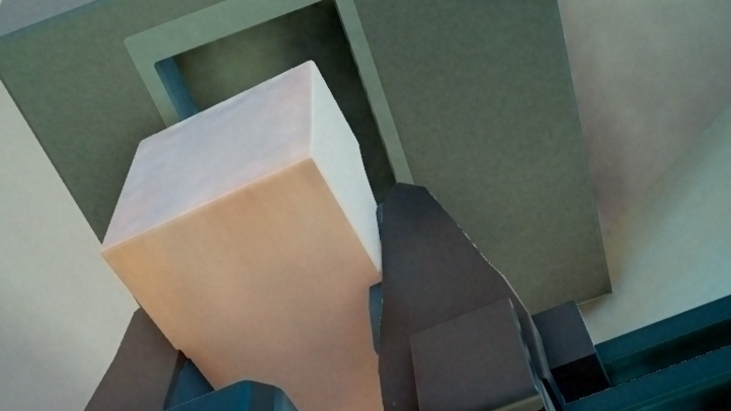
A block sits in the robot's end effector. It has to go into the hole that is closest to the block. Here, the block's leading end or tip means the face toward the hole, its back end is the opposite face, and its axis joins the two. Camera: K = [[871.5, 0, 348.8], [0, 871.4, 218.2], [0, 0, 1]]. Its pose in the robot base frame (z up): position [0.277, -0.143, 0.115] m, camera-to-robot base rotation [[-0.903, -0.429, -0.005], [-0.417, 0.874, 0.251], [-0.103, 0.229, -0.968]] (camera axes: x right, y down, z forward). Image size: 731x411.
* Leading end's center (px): (318, 251)
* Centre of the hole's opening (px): (308, 186)
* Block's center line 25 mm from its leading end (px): (319, 355)
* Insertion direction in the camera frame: [-0.15, -0.54, 0.83]
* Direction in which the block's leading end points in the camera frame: [-0.04, -0.54, 0.84]
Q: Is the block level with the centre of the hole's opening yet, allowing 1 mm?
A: No
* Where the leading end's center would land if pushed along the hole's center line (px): (307, 199)
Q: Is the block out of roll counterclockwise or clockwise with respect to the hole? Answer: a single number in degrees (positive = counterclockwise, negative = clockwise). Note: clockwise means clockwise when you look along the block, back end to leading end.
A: +8
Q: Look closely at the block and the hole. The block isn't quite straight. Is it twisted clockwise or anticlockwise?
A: anticlockwise
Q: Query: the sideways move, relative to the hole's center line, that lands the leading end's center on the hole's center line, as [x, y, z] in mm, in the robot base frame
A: [0.8, -2.5, 0.9]
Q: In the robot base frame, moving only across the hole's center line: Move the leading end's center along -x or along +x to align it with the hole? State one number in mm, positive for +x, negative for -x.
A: +0.8
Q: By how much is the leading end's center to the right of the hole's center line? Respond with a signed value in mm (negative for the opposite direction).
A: -0.7
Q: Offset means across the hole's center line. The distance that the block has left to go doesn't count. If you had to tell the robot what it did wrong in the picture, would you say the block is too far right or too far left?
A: I'd say it's too far left.
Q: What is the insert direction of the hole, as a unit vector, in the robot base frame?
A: [0.36, -0.20, -0.91]
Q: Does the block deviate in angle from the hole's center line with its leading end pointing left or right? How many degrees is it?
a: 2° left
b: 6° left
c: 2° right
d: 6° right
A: d
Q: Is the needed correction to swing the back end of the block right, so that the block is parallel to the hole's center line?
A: Yes
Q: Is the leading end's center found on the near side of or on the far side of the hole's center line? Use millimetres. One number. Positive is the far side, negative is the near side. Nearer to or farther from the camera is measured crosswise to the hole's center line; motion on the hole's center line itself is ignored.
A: +2.7
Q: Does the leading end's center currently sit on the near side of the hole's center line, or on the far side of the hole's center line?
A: Far side
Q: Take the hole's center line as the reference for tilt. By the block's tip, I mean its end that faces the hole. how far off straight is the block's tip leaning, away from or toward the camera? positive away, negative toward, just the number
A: +2°
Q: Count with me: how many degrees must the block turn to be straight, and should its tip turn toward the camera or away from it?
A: 2 degrees, toward the camera.
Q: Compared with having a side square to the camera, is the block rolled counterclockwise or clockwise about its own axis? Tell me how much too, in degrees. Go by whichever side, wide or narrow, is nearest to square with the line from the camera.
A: Counterclockwise, 27°
